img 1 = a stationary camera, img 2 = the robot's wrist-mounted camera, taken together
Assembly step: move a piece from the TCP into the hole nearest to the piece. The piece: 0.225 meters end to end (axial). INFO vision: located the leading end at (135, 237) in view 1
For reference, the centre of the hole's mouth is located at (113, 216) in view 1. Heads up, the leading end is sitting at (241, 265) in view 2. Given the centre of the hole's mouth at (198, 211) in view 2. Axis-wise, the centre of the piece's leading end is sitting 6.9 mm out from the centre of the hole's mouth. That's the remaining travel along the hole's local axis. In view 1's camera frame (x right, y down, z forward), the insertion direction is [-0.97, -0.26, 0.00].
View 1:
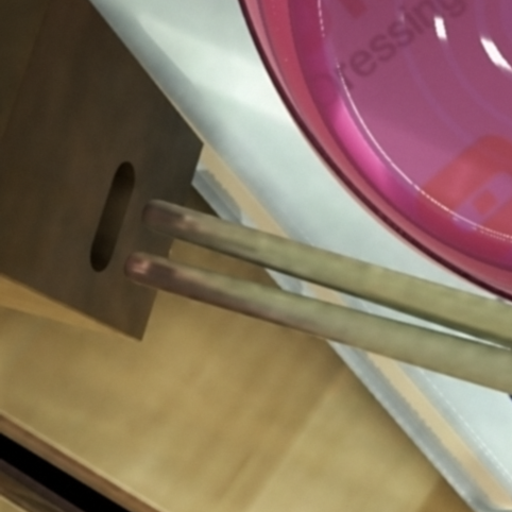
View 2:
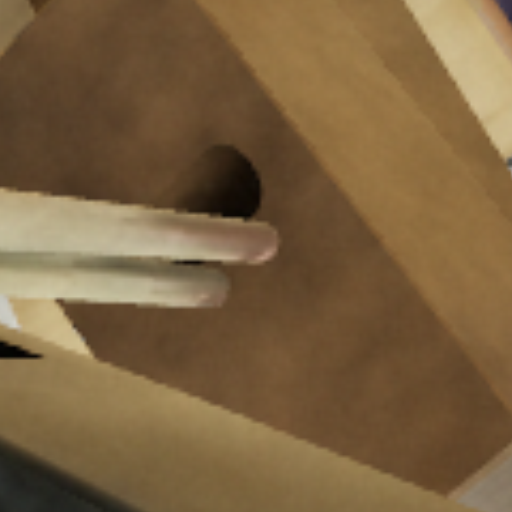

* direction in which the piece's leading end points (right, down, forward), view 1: [-0.96, -0.28, -0.05]
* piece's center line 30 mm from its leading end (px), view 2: (65, 249)
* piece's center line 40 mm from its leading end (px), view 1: (446, 330)
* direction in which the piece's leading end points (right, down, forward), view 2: [0.63, 0.06, 0.77]
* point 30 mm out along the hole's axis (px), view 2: (33, 208)

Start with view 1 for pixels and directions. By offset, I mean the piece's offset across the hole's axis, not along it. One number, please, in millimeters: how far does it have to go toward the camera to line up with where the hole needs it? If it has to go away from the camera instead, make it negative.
-9.9 mm

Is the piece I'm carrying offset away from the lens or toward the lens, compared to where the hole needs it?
It's offset toward the lens.

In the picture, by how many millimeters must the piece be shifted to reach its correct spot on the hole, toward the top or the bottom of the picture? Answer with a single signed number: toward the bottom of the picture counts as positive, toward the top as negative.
-1.8 mm

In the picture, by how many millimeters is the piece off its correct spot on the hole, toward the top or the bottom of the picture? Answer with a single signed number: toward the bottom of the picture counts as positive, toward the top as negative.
+1.8 mm
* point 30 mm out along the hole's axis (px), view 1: (333, 276)

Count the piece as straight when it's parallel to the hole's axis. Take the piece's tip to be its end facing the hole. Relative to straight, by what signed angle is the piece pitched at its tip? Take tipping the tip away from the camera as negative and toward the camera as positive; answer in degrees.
+3°
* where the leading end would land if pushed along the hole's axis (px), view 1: (82, 223)
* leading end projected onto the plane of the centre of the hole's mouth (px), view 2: (275, 265)
